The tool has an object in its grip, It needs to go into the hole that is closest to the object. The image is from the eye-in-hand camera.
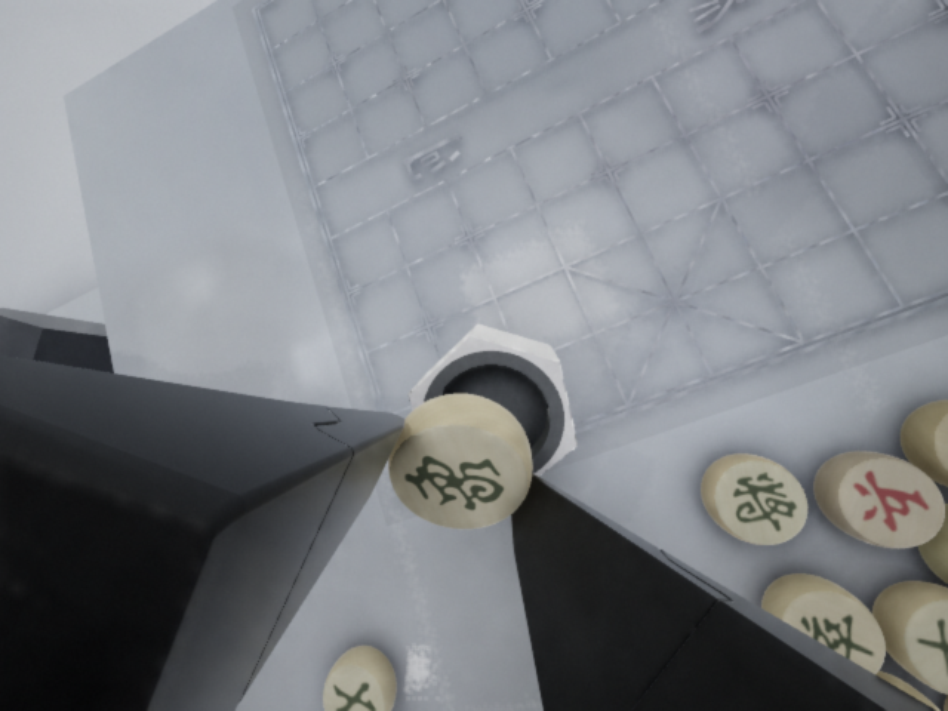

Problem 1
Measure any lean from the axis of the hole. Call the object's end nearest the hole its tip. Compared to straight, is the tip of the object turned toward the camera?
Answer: Yes
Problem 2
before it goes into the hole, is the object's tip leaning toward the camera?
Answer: yes
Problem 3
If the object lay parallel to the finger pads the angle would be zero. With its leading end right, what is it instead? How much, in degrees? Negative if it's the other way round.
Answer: 0
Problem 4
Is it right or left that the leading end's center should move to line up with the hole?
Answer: right
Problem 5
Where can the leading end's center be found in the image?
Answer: (463, 445)
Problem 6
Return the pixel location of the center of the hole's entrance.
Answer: (491, 420)
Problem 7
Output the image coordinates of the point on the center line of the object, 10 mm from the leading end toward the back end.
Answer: (459, 471)
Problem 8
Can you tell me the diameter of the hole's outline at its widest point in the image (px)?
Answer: 115
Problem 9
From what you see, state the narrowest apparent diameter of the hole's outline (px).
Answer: 107
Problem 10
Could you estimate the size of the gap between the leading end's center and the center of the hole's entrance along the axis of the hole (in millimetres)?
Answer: 20
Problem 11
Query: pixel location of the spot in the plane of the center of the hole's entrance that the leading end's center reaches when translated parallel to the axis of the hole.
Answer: (471, 417)
